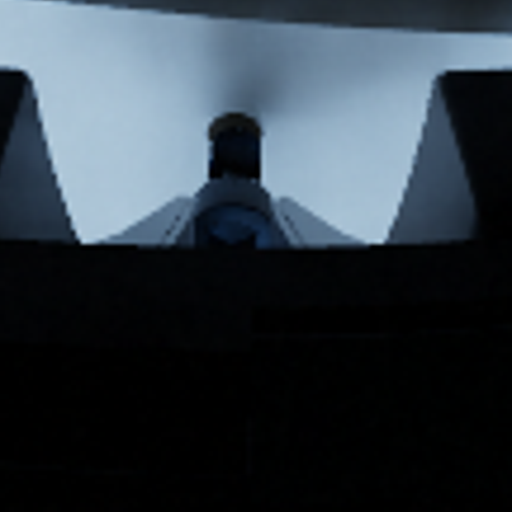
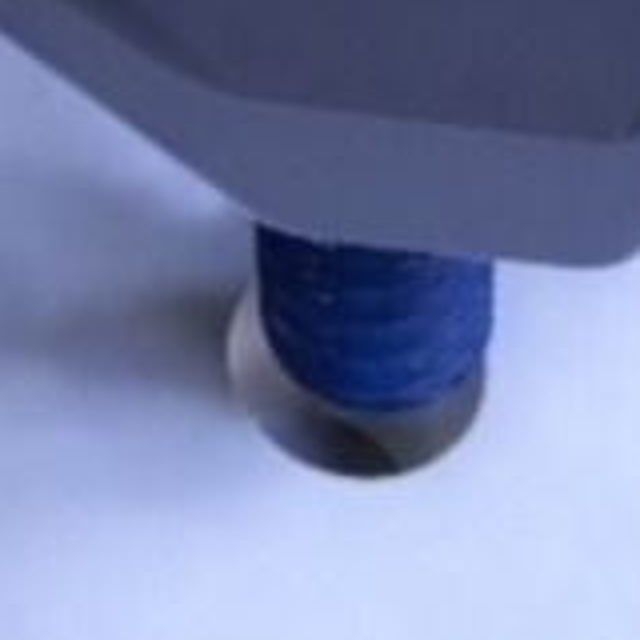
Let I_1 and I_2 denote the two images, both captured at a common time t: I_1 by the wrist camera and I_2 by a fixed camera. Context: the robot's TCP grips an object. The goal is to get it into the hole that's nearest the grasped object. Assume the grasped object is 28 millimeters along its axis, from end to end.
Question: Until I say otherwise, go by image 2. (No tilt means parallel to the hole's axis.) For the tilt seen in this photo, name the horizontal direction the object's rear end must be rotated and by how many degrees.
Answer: Right, 10°
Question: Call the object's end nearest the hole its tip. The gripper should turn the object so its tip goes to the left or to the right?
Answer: So the tip goes to the left.
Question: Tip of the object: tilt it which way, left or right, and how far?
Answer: 10° to the left
